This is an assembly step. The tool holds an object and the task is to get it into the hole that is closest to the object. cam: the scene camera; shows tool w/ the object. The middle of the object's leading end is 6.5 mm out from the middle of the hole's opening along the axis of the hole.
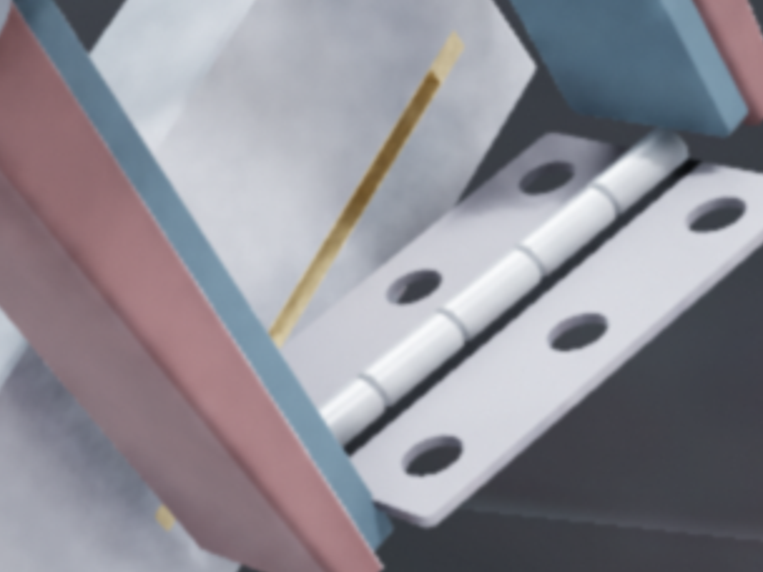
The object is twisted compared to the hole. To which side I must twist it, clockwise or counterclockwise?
Counterclockwise

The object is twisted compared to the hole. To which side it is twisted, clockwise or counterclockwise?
Clockwise

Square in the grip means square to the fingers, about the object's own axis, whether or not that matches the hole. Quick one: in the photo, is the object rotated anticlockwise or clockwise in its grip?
It's rotated clockwise in its grip.

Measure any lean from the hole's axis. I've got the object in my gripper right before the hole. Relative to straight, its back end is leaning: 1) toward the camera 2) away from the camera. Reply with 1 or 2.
1

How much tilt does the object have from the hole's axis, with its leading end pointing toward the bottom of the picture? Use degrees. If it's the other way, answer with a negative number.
-8

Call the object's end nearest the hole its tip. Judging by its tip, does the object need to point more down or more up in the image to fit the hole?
down

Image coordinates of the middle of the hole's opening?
(316, 270)

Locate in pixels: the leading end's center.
(372, 280)

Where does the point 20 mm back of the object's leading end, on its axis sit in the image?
(522, 321)

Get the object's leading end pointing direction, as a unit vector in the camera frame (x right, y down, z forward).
[-0.54, -0.17, 0.82]

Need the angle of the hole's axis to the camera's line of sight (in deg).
48

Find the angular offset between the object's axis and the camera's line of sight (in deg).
42

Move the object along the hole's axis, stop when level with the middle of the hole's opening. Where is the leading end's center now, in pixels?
(319, 276)
